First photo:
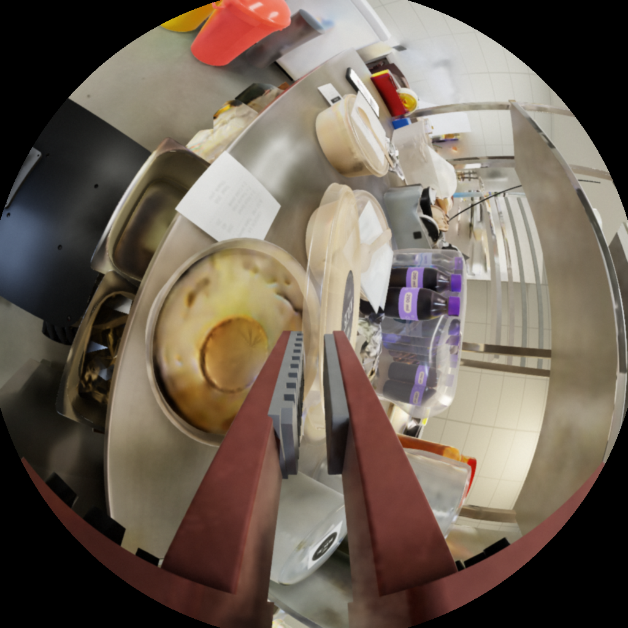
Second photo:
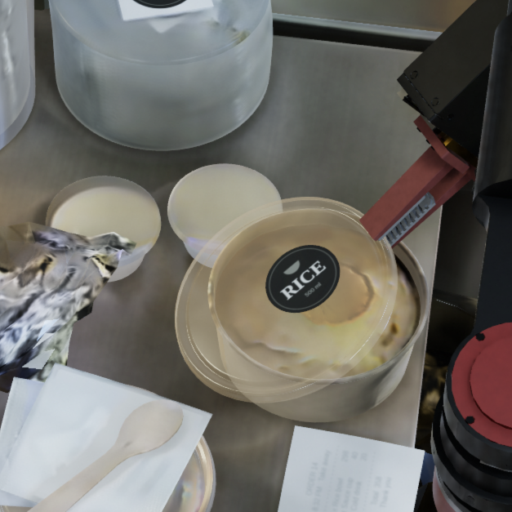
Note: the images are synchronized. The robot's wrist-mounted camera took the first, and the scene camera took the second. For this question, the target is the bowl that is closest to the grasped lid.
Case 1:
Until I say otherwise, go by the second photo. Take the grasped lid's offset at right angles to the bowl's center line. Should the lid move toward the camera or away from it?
away

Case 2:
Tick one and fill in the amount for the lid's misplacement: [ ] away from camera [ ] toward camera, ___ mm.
Toward camera, 39 mm

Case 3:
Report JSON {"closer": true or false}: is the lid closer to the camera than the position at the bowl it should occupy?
{"closer": true}

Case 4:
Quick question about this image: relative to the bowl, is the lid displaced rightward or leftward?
It's displaced leftward.

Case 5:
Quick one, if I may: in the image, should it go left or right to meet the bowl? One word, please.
right

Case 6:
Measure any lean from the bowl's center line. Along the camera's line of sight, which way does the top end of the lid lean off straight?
Toward the camera

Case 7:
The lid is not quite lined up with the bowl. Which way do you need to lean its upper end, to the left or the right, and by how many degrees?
To the right, 22.1°

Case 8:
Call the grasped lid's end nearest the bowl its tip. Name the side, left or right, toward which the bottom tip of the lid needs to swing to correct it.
left
